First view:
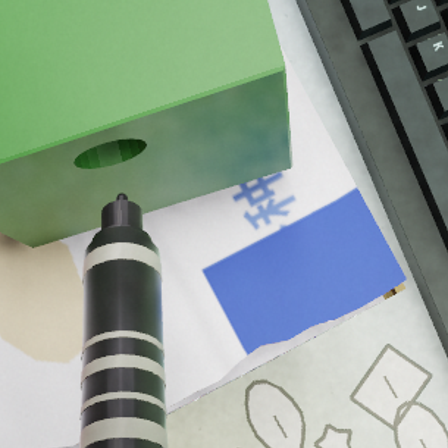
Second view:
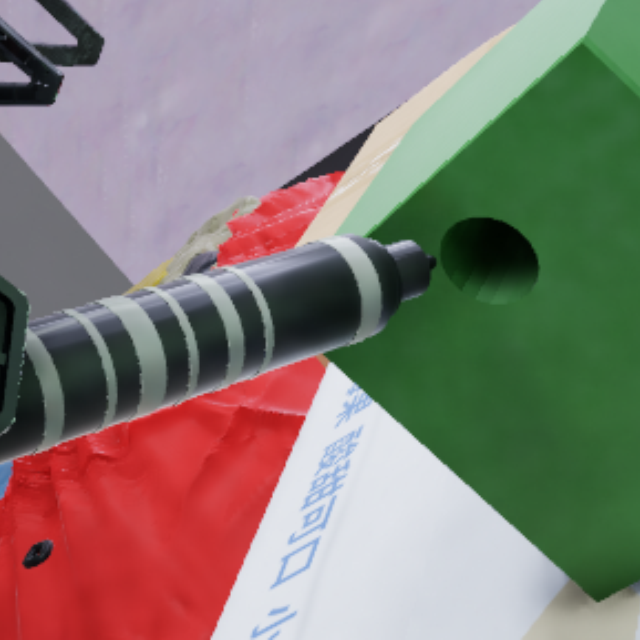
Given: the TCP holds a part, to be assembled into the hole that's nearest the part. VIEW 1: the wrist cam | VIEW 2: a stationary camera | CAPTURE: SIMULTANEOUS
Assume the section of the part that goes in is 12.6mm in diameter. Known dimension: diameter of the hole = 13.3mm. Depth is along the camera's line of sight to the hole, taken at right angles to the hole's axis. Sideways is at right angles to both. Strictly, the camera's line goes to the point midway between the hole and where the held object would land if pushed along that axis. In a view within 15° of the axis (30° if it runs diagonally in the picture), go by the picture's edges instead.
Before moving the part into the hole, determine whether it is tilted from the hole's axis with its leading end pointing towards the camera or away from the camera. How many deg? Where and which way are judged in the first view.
Away, 27°
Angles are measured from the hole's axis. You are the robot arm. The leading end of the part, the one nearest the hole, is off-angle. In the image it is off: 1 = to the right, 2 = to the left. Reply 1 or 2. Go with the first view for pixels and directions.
1
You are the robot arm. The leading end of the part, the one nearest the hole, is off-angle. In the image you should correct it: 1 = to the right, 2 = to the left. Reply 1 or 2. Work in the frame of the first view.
2
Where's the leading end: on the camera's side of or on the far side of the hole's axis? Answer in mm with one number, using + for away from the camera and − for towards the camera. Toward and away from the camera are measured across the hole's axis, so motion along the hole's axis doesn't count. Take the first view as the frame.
-6.7
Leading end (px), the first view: (121, 194)
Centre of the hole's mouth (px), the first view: (110, 154)
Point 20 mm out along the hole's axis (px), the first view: (139, 262)
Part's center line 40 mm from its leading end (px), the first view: (123, 405)
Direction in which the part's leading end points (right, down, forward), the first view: [-0.02, -0.88, 0.48]
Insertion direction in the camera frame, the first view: [-0.25, -0.97, 0.04]
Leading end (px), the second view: (434, 260)
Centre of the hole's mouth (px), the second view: (488, 261)
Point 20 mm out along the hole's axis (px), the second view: (439, 352)
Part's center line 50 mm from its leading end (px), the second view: (90, 367)
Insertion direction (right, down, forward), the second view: [0.37, -0.53, 0.77]
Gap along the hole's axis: 9.3 mm
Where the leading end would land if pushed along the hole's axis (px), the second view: (457, 221)
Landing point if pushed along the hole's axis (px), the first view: (108, 142)
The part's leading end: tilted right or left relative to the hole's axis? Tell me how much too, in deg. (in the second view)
Right, 29°
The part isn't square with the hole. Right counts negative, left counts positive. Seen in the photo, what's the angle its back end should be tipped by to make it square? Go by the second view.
-29°
